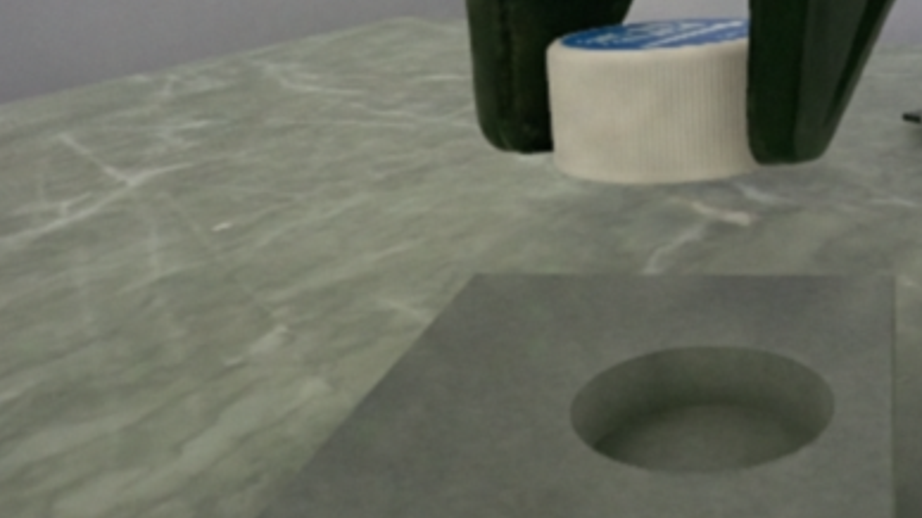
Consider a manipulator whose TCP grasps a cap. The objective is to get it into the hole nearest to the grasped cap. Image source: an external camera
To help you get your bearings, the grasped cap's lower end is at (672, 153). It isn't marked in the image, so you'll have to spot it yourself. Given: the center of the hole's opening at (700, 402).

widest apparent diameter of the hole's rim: 265 px
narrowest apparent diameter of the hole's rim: 126 px
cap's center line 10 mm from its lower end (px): (668, 73)
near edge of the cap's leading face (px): (674, 183)
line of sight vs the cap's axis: 77°
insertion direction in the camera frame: [0.10, 0.92, 0.39]
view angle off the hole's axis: 62°
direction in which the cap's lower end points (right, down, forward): [0.08, 0.93, 0.35]
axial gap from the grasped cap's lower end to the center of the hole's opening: 25.8 mm
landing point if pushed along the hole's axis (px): (685, 340)
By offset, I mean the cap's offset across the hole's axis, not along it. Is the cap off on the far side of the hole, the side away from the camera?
Yes
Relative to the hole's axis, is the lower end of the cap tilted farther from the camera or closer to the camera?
closer
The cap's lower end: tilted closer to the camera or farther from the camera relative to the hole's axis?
closer
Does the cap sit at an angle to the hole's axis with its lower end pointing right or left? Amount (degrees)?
left, 1°
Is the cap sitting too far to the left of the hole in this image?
Yes
